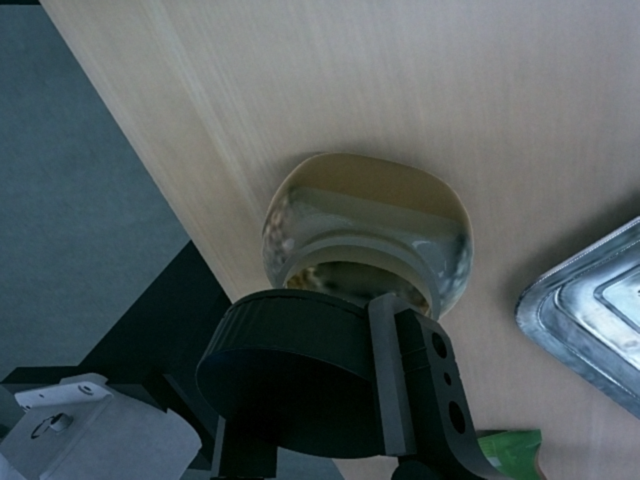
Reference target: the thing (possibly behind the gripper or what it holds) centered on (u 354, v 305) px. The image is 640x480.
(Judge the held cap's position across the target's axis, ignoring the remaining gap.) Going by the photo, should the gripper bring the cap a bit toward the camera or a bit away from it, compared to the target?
A bit toward the camera, 5 mm.
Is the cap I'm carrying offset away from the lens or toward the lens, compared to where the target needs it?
It's offset away from the lens.
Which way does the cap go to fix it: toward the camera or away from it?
Toward the camera, 5 mm.
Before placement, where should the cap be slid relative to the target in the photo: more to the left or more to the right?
It should be slid more to the right.
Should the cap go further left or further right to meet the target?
right
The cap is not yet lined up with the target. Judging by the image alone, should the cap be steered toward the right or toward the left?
Toward the right
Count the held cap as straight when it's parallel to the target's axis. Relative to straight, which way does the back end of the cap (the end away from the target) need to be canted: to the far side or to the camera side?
Camera side
